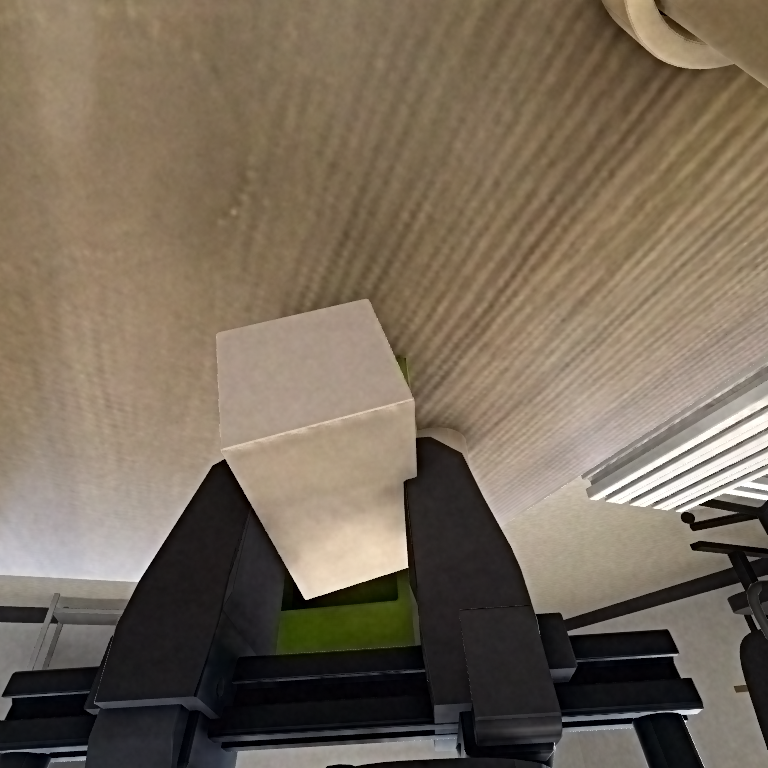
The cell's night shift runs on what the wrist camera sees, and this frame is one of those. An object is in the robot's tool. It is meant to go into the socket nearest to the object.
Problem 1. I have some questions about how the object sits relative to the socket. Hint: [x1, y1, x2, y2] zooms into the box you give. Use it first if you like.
[90, 310, 530, 750]
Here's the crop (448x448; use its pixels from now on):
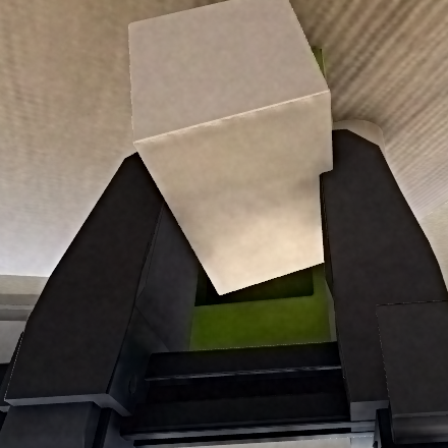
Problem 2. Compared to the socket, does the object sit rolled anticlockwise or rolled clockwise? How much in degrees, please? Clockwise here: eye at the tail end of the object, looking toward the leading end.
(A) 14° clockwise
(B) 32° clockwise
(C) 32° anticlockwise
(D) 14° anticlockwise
D
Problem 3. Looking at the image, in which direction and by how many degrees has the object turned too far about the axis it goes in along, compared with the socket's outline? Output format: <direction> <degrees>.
counterclockwise 14
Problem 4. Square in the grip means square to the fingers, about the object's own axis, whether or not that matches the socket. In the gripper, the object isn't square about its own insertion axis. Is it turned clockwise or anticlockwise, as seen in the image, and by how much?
anticlockwise, 14°
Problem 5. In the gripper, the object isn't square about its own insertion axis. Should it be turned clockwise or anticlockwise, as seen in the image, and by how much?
clockwise, 14°
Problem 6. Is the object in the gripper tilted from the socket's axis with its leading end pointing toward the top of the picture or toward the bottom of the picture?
down
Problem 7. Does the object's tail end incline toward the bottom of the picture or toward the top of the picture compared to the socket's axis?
up
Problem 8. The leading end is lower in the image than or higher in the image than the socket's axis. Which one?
higher
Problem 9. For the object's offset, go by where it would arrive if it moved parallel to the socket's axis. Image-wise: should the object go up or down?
Down
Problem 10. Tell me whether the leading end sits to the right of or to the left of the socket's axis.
right
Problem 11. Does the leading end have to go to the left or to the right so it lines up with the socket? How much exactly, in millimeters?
5 mm left
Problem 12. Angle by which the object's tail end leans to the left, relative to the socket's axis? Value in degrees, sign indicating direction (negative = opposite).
-5
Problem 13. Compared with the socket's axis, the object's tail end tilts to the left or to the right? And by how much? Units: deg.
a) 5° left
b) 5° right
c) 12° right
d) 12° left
b
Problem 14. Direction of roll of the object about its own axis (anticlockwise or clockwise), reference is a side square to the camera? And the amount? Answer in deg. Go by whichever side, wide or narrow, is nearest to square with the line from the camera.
1° clockwise
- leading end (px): [266, 225]
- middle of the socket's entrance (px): [250, 238]
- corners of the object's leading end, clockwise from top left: [203, 195], [304, 166], [337, 260], [219, 297]
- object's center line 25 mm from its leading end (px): [252, 174]
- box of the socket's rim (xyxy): [187, 177, 313, 307]
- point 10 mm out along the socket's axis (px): [241, 225]
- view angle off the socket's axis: 23°
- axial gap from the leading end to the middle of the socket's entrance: 4 mm
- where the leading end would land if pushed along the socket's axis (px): [269, 231]
